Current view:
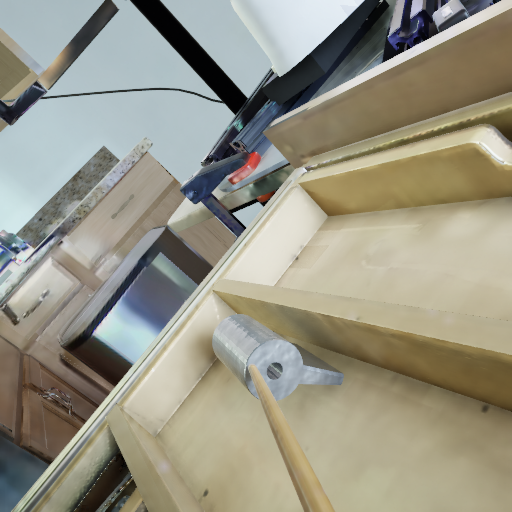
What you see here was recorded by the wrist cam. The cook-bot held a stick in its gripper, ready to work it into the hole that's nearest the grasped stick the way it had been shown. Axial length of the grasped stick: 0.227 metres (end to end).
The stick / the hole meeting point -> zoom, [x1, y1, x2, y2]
[210, 320, 310, 420]
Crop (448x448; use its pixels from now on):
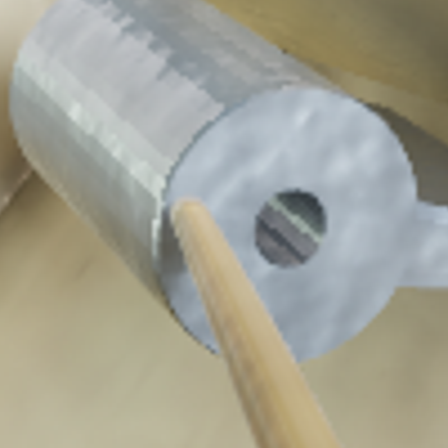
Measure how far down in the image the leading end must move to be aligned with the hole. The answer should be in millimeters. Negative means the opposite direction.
+3.1
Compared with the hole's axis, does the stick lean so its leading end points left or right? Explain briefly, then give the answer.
Leading end at [188, 212]
30 mm back along its center line: [265, 378]
If it were straight, that would be at [327, 341]
The difference has a component of 60.3 px left
At about 12.55 px/mm, that's 60.3 / 12.55 = 4.8 mm
Its rear end leans asin(4.8 / 30) = 9° that way, so its leading end points right
Final answer: right
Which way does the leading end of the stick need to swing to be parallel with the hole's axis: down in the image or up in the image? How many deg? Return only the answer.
down, 5°
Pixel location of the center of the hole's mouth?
[290, 228]
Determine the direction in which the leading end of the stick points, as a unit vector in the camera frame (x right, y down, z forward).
[-0.20, -0.19, 0.96]
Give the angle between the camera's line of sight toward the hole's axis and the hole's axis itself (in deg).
30°
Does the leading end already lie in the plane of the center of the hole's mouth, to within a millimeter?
yes
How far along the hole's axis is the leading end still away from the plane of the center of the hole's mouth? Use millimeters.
0.9 mm
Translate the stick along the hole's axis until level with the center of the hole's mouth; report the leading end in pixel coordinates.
[184, 209]
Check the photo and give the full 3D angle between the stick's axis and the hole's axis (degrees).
10°
